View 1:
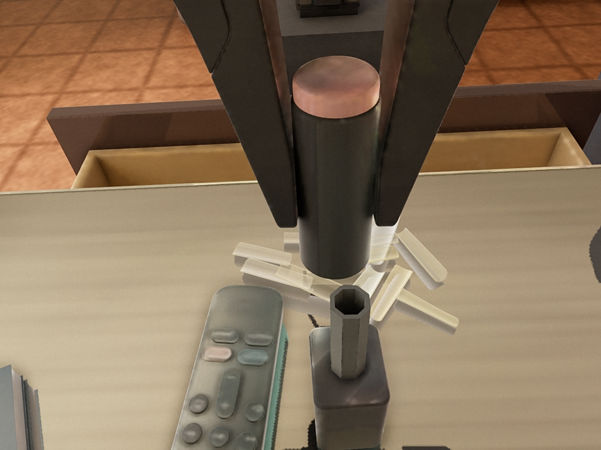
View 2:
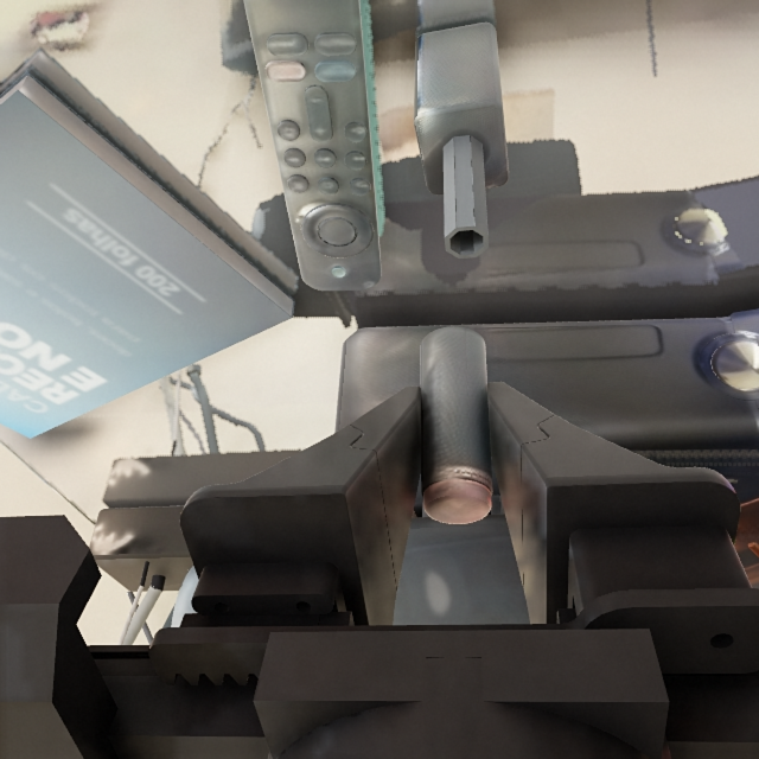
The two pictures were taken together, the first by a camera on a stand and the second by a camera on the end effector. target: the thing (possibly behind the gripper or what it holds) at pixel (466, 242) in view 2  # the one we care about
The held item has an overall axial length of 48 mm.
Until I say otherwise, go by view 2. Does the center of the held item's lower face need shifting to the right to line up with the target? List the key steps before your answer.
Leading end at (452, 347), target at (466, 242)
Gap along the axis ≈ 31.6 mm
Pushed straight on, it lands at (450, 260)
Its miss has a component of 16.3 px to the left
Scale that way ≈ 3.55 px/mm
Offset = 16.3 / 3.55 = 4.6 mm
Final answer: Yes
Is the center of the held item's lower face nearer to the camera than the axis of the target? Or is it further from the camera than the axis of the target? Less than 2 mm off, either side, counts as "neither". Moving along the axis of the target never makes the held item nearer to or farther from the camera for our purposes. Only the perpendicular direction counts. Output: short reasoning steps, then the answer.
View 2: leading end at (452, 347), target at (466, 242)
View 1: leading end at (334, 251), target at (350, 301)
Let g be the gap along the axis, d the offset away from view 2's camera, and s the offset to the right in view 2
s ≈ -4.6 mm
In view 2 it looks 26.9 mm out along the axis: 0.7 g + 0.71 d + 0.01 s = 26.9
In view 1 it looks 11.8 mm out along the axis: 0.56 g - 0.83 d + 0.04 s = 11.8
Solving: g = 31.5 mm, d = 6.8 mm
Final answer: Further
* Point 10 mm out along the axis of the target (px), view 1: (350, 281)
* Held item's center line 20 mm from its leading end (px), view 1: (335, 190)
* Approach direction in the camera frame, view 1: [0.05, 0.68, 0.73]
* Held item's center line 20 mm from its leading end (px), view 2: (454, 410)
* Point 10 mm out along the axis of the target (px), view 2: (467, 268)
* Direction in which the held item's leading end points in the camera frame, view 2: [0.04, -0.81, 0.59]
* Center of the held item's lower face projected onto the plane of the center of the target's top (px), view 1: (334, 320)
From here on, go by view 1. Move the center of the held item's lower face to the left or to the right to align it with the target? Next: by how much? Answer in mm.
4.4 mm right
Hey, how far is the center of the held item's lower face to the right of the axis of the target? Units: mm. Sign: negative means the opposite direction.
-4.4
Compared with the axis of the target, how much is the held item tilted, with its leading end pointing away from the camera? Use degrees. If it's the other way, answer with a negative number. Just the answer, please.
-1
